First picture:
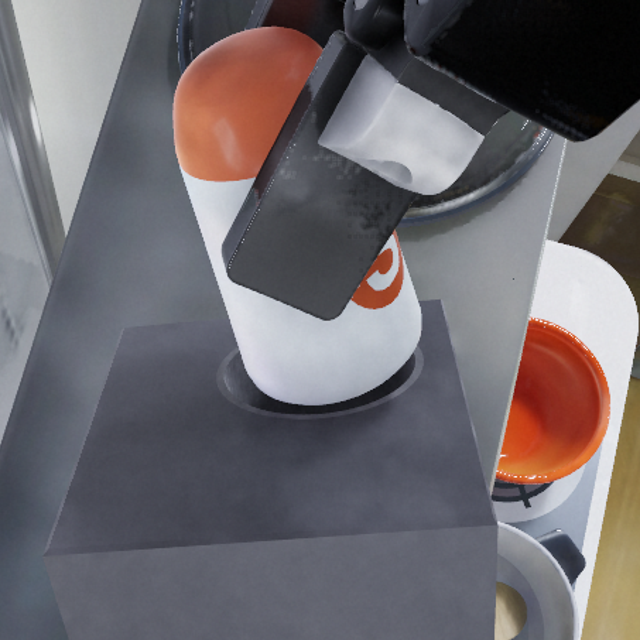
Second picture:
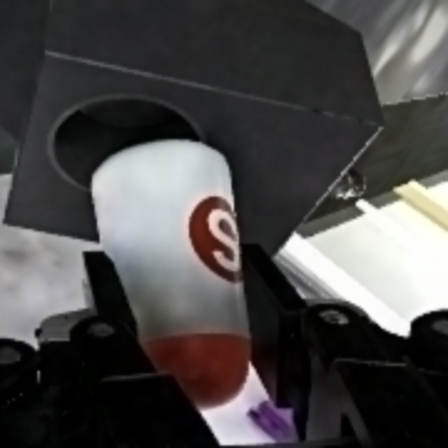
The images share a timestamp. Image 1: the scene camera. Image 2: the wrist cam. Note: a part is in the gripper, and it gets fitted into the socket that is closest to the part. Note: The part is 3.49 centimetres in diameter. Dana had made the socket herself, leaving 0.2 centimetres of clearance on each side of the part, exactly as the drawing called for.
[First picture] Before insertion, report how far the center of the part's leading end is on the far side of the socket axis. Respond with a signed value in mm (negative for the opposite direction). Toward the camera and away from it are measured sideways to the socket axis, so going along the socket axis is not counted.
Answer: -7.7
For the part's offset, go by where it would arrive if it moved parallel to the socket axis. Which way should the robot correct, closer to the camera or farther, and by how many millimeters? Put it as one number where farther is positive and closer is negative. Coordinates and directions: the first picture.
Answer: +7.7 mm
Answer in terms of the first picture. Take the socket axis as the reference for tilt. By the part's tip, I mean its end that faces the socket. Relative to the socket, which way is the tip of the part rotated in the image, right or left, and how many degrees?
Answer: Right, 11 degrees
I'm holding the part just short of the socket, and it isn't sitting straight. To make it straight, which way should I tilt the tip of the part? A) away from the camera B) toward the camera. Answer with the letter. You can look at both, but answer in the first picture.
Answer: B
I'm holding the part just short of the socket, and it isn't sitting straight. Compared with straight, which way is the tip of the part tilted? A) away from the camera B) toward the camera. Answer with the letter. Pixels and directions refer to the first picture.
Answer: A
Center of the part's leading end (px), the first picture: (335, 350)
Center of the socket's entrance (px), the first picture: (318, 365)
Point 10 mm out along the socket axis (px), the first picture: (314, 320)
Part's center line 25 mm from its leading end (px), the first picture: (300, 241)
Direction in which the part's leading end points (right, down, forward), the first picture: [0.29, 0.63, 0.72]
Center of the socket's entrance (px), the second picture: (125, 151)
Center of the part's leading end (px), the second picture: (157, 168)
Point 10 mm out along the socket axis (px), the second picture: (124, 180)
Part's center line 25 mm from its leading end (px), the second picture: (171, 260)
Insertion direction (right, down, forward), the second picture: [0.11, -0.77, 0.63]
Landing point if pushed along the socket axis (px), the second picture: (157, 148)
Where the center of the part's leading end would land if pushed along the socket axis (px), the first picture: (338, 382)
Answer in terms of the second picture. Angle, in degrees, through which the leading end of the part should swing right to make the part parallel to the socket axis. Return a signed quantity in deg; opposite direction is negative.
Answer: 8
